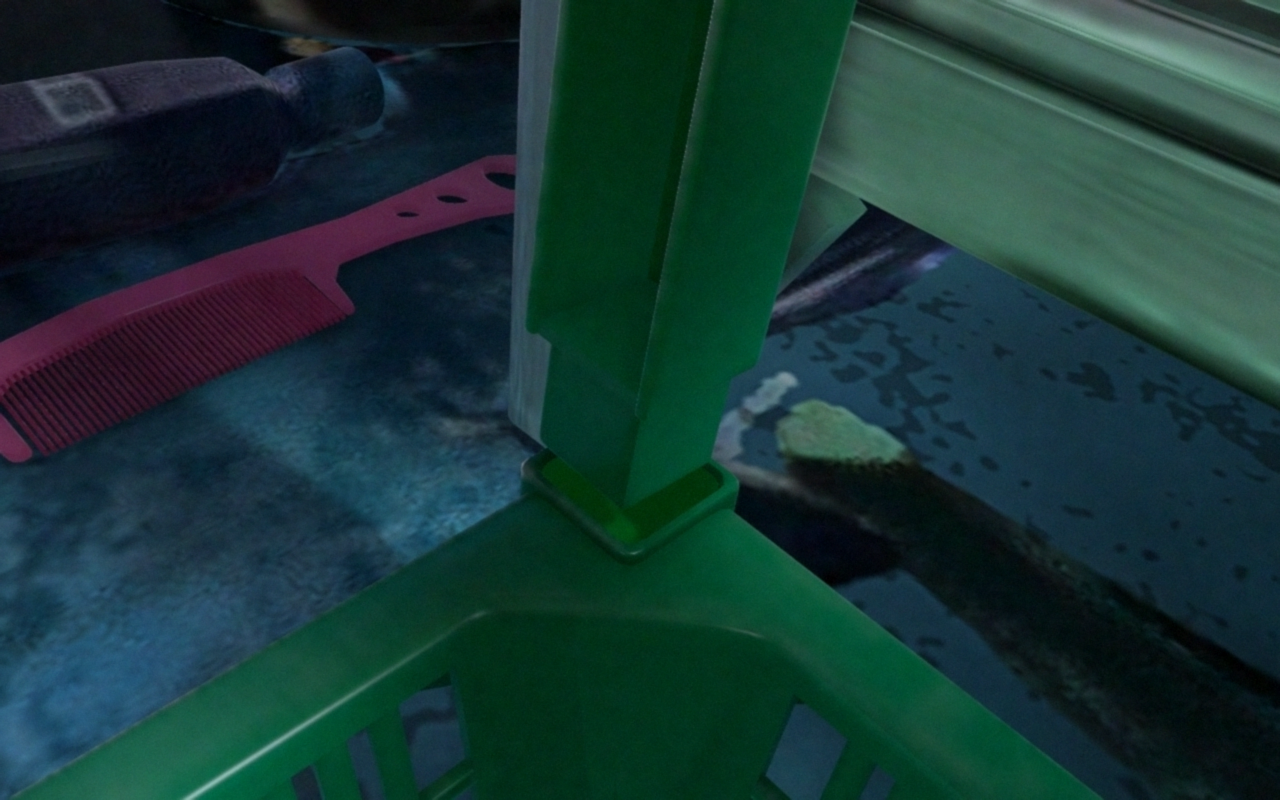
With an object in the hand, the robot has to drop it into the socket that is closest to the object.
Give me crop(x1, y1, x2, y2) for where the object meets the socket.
crop(210, 0, 960, 750)
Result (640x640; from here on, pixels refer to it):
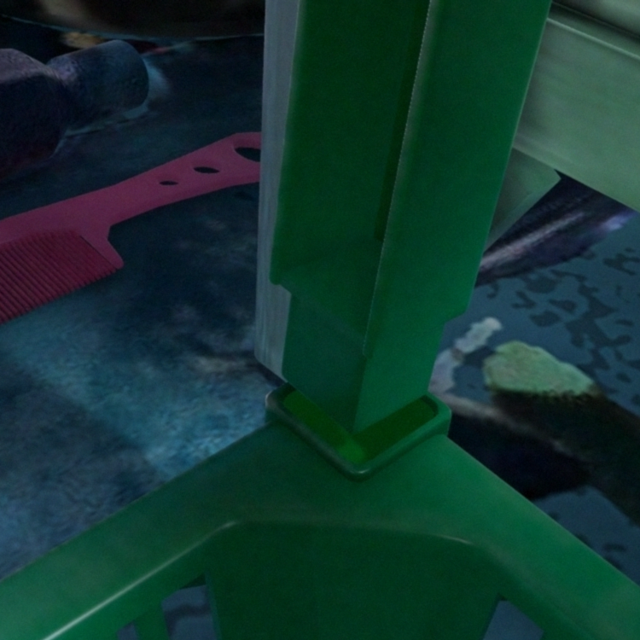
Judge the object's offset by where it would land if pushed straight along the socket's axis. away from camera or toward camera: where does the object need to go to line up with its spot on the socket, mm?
toward camera, 1.9 mm
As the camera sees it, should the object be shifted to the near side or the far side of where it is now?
the near side
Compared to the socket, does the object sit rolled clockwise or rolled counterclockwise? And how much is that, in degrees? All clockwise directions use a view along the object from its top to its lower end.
1° clockwise
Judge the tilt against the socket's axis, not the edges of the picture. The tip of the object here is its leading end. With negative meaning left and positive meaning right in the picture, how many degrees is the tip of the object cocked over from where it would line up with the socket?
-3°
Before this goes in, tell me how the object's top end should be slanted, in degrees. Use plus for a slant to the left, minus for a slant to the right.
+3°
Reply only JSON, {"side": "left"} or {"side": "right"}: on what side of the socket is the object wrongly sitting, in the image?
{"side": "left"}
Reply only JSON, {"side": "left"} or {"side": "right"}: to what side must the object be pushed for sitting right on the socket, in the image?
{"side": "right"}
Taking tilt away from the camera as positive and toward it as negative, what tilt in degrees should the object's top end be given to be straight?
-2°
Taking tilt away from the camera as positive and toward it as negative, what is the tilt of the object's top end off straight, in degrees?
+2°
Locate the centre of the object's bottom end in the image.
(353, 386)
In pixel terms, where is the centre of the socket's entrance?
(359, 403)
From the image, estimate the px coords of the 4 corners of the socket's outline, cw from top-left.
(275, 396), (361, 347), (443, 409), (358, 466)
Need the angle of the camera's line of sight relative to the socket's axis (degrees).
46
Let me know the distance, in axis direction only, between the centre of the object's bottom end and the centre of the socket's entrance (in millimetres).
1.5
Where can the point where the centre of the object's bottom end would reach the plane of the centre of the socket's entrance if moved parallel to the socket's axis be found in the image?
(352, 393)
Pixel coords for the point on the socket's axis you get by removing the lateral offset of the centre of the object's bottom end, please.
(360, 396)
